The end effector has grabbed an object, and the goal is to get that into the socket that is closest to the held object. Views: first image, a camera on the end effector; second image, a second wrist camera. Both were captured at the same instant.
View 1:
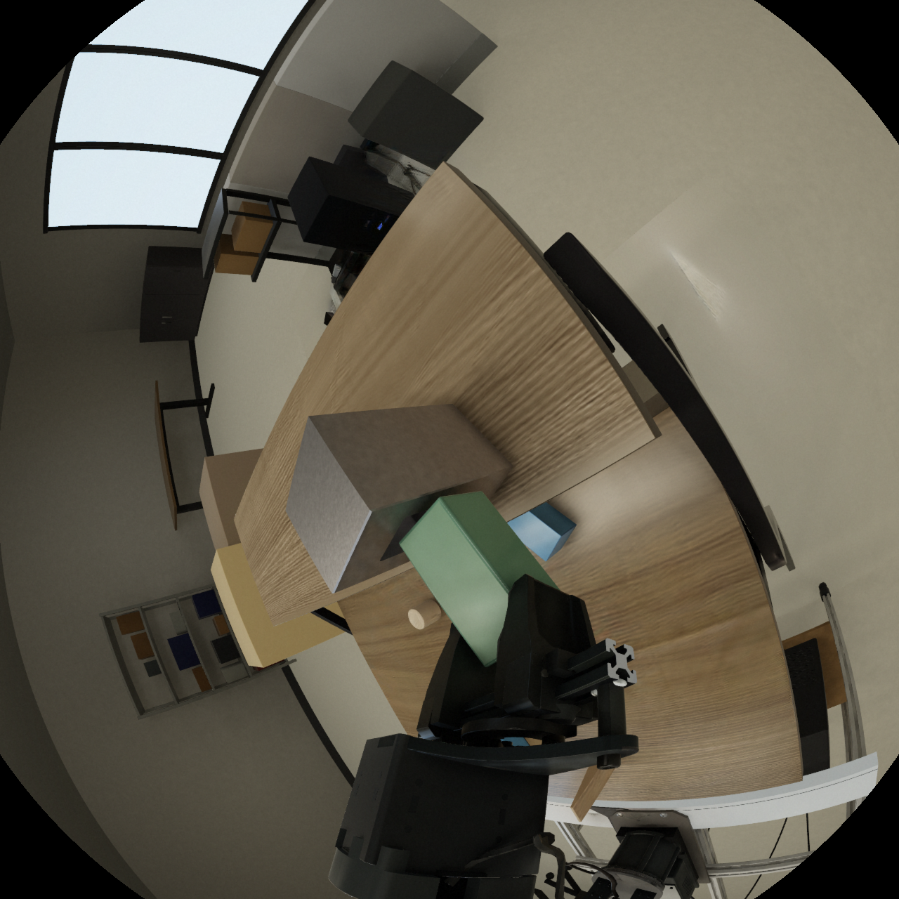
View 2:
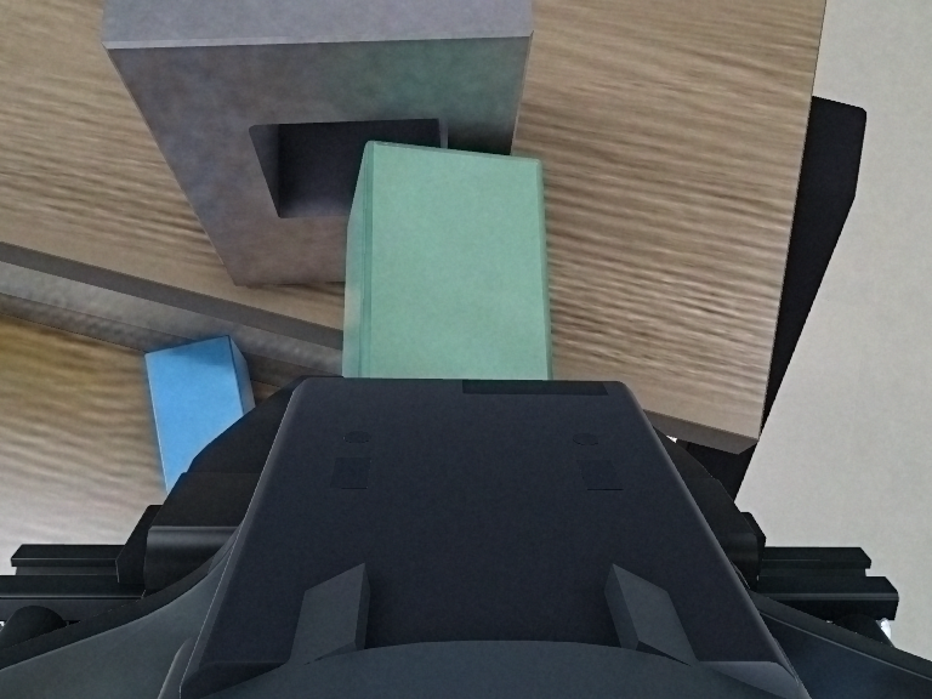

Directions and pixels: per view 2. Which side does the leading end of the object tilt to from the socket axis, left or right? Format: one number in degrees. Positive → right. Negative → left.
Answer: 3
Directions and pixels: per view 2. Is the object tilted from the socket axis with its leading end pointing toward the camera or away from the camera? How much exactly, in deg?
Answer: 2° away
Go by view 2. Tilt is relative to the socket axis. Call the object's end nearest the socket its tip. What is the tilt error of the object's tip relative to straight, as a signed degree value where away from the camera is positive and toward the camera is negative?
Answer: +2°
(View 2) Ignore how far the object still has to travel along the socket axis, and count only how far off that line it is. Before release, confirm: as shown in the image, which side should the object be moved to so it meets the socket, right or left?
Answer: Left
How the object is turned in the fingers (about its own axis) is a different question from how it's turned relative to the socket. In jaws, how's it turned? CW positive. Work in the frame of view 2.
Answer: +10°
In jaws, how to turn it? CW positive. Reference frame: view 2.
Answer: -10°
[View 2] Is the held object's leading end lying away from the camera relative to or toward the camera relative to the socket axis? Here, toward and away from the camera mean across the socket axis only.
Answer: away
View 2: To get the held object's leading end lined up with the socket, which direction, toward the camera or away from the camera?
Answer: toward
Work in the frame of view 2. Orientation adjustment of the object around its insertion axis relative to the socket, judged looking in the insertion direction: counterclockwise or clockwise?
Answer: counterclockwise
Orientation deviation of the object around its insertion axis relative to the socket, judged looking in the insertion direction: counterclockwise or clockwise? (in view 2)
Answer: clockwise
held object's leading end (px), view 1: (440, 516)
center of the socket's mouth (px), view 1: (419, 530)
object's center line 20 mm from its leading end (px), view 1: (468, 554)
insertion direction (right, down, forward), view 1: [-0.61, -0.67, 0.43]
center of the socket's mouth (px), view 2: (355, 172)
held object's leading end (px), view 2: (439, 192)
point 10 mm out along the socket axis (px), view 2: (357, 222)
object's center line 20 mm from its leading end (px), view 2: (439, 293)
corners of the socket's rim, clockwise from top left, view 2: (245, 125), (448, 117), (445, 211), (278, 218)
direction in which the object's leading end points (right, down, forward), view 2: [-0.02, -0.94, 0.35]
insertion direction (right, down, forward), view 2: [-0.07, -0.95, 0.31]
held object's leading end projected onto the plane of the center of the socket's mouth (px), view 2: (437, 172)
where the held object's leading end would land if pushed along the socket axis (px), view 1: (434, 509)
